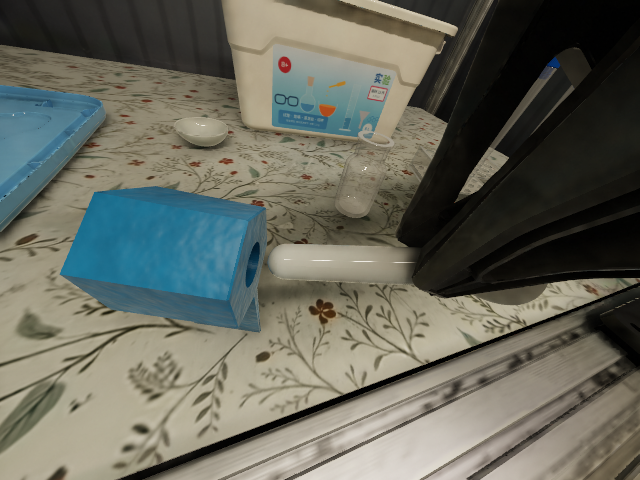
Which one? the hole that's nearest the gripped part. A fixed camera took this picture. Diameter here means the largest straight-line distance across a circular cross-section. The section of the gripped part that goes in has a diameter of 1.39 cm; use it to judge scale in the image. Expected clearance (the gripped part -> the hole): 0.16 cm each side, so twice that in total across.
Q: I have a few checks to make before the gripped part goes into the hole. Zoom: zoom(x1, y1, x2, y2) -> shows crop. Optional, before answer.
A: zoom(210, 170, 400, 360)
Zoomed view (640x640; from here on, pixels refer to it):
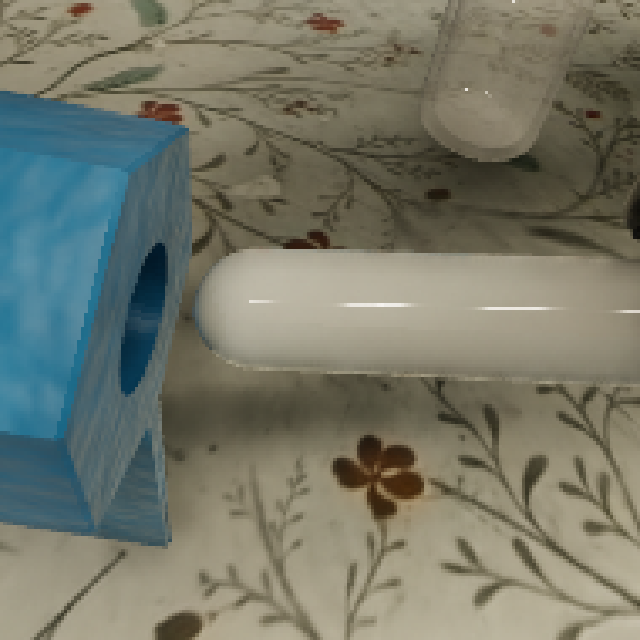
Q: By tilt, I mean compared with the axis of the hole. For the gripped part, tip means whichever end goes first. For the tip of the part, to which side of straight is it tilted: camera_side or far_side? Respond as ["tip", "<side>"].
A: ["tip", "far_side"]
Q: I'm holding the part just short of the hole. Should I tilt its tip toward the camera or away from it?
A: Toward the camera.
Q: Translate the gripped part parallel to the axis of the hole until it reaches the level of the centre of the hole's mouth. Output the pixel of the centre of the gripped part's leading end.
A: (148, 297)
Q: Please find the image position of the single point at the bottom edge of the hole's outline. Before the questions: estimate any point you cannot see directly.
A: (128, 396)
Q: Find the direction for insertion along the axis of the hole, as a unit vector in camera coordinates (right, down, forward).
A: [-0.98, -0.18, -0.08]
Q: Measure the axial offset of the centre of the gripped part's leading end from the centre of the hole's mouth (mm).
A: 5.1
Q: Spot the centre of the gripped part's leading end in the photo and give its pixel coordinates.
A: (195, 305)
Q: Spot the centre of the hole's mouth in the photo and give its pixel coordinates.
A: (145, 317)
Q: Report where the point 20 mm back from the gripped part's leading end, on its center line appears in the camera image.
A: (375, 312)
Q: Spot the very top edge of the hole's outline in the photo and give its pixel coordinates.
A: (162, 242)
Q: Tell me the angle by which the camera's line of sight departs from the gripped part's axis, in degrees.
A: 78
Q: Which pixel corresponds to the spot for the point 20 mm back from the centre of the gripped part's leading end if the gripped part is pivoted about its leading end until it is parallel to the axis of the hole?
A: (372, 336)
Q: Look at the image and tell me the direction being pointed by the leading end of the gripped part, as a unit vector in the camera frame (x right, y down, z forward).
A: [-1.00, -0.04, -0.03]
